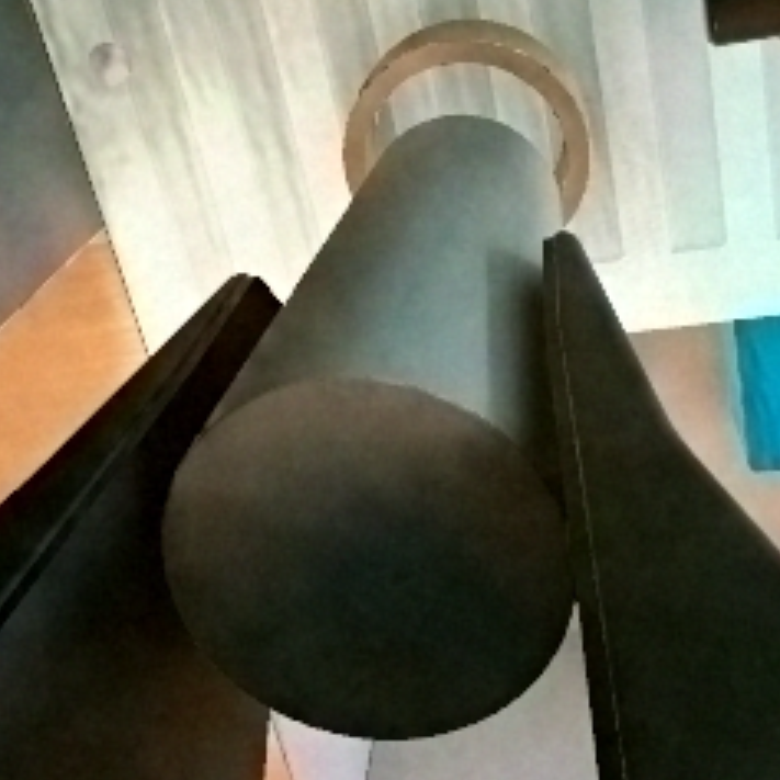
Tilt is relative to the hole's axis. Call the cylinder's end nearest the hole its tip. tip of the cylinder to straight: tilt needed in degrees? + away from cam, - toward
-6°

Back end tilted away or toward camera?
toward

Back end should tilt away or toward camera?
away

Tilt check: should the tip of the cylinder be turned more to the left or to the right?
left

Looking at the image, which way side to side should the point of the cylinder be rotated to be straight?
Left

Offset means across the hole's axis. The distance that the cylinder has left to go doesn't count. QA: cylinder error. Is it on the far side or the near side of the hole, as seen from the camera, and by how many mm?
Far side, 1.4 mm
